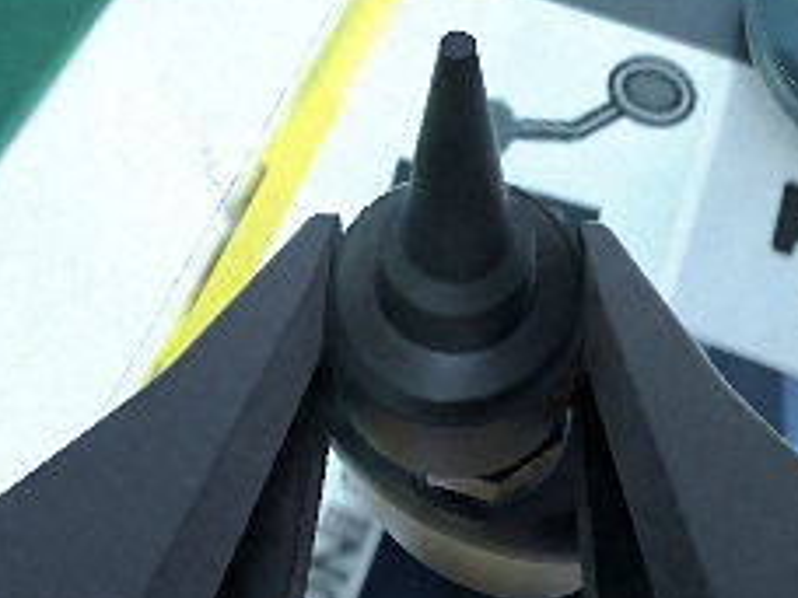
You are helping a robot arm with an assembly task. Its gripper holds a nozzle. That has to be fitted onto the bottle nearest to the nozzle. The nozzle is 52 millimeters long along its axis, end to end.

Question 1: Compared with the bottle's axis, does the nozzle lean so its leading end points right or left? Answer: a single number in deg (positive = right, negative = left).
-1
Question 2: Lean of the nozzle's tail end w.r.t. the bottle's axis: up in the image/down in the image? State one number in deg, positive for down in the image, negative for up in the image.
-8
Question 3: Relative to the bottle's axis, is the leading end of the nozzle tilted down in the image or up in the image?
Down
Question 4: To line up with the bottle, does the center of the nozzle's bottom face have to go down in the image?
Yes
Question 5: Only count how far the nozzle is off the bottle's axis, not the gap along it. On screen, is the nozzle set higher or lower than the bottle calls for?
higher
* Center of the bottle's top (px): [483, 379]
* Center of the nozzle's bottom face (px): [456, 349]
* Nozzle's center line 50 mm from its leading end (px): [457, 62]
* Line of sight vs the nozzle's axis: 22 degrees
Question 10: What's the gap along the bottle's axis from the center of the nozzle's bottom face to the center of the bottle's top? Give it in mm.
Unclear from nearly end-on: about 0 to 10 mm. A side view would settle it.
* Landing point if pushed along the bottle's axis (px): [456, 361]
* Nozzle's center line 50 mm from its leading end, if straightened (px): [445, 150]
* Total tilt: 8 degrees
